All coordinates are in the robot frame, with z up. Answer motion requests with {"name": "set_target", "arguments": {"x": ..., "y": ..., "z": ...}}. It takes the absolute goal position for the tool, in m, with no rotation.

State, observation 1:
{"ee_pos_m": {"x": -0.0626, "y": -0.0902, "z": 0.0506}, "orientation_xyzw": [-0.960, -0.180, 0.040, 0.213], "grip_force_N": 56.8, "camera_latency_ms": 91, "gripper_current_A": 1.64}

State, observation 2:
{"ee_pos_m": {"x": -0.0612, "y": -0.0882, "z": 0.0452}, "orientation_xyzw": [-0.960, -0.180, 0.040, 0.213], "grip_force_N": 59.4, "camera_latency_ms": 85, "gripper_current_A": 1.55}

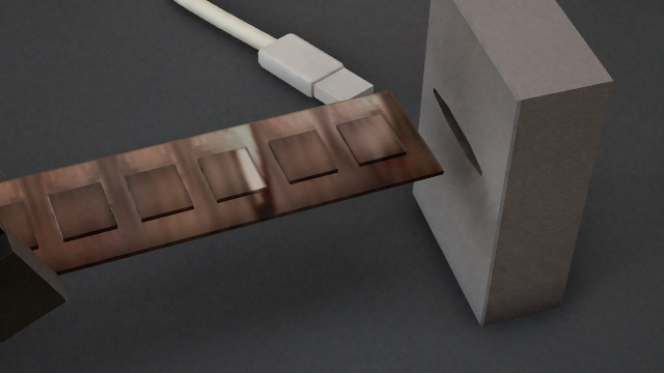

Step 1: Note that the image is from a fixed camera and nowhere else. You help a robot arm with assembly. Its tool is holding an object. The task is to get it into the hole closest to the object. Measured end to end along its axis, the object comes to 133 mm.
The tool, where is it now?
{"x": -0.0612, "y": -0.0882, "z": 0.0452}
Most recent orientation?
[-0.960, -0.180, 0.040, 0.213]
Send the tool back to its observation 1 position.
{"name": "set_target", "arguments": {"x": -0.0626, "y": -0.0902, "z": 0.0506}}
